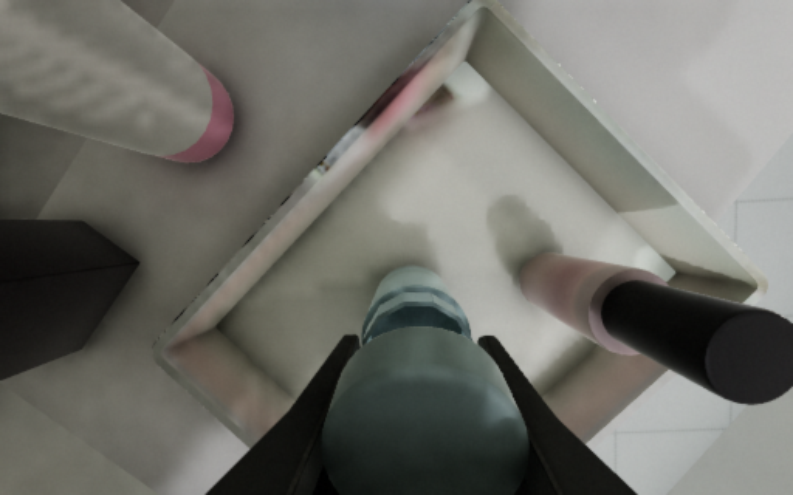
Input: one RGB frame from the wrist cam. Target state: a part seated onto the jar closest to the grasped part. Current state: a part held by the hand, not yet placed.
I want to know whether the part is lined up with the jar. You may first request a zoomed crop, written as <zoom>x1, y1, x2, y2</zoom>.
<zoom>240, 165, 570, 495</zoom>
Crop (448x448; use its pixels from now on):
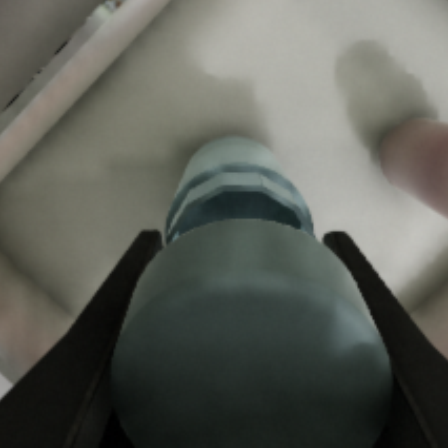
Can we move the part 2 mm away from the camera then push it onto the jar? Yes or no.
No. That move goes the wrong way. Tilt the part's rear end 2° right and 10° towards the camera, pivoting on its leading end. Move the part 2 mm towards the camera. Then slide it straight on.
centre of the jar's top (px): (241, 260)
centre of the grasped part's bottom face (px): (245, 317)
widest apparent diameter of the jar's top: 155 px
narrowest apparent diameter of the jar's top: 148 px
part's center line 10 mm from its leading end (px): (247, 364)
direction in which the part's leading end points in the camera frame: [0.04, -0.25, 0.97]
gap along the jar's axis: 19 mm
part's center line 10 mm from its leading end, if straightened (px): (249, 354)
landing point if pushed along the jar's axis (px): (240, 269)
